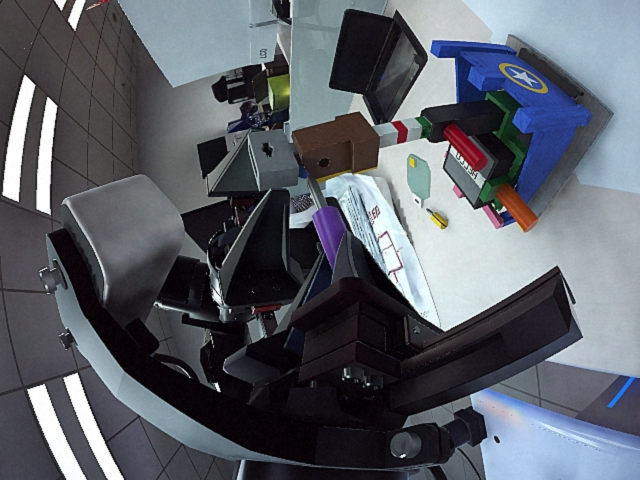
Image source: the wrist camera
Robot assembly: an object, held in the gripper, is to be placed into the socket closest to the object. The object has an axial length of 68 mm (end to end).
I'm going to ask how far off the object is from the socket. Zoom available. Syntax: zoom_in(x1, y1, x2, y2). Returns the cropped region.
zoom_in(260, 130, 360, 230)
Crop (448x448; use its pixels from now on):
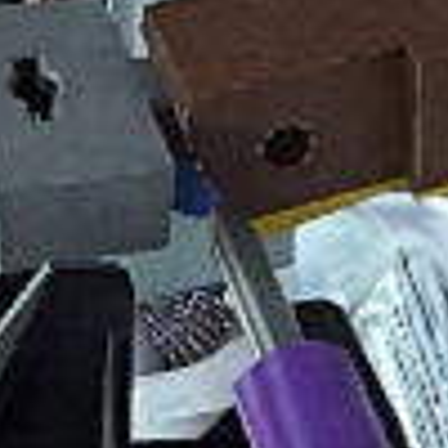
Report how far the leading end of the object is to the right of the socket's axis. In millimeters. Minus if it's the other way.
-12.3
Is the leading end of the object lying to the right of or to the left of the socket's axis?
left
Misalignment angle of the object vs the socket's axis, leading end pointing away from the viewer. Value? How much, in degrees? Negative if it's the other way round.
-4
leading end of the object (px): (220, 210)
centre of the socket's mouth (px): (288, 150)
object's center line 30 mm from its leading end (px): (290, 377)
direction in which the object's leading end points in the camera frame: [-0.32, -0.83, 0.46]
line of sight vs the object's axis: 51 deg
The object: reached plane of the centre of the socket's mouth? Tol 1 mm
no
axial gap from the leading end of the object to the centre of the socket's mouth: 4.3 mm
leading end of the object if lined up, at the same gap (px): (298, 169)
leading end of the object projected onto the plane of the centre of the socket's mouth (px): (211, 190)
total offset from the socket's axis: 12.3 mm
